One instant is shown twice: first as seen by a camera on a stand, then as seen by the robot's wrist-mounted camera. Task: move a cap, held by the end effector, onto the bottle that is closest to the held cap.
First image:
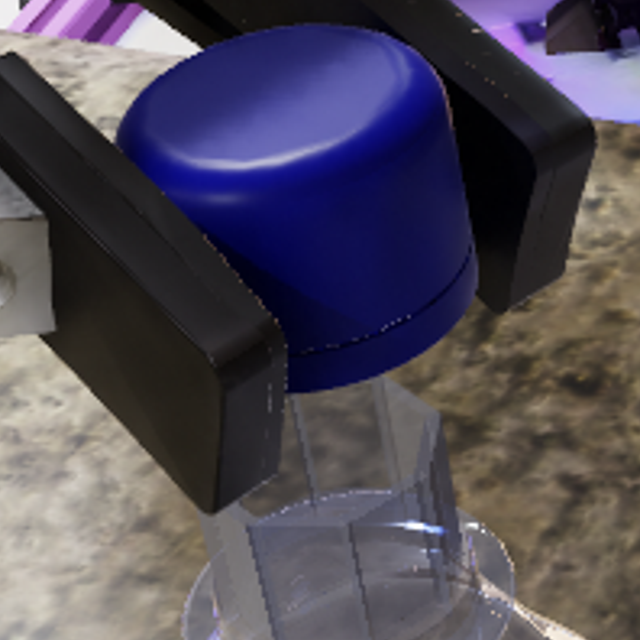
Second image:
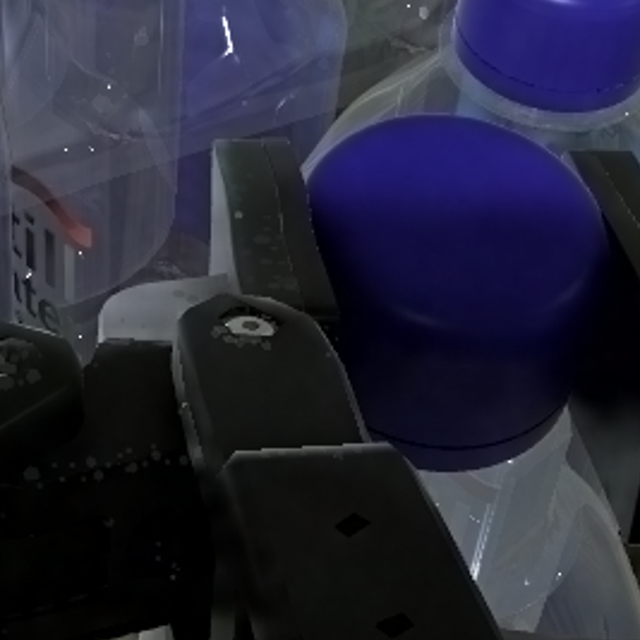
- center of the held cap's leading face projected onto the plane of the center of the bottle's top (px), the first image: (340, 400)
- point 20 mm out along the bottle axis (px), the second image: (494, 263)
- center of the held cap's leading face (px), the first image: (319, 298)
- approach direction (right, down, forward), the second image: [-0.04, 0.76, 0.65]
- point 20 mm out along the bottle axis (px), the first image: (274, 262)
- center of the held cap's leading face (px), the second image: (423, 347)
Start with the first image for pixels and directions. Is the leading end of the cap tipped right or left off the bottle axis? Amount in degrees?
1.5° right
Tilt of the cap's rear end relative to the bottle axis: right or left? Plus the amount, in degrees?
1.5° left
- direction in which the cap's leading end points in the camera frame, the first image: [0.15, 0.71, 0.68]
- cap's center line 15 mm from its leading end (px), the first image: (284, 152)
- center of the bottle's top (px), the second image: (462, 390)
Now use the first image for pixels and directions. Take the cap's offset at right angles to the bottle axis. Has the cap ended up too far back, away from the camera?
Yes
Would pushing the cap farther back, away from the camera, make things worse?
Yes
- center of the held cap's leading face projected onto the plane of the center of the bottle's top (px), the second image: (408, 417)
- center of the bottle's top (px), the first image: (315, 447)
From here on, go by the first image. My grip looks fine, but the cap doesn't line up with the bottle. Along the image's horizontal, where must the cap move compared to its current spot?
To the left of it.
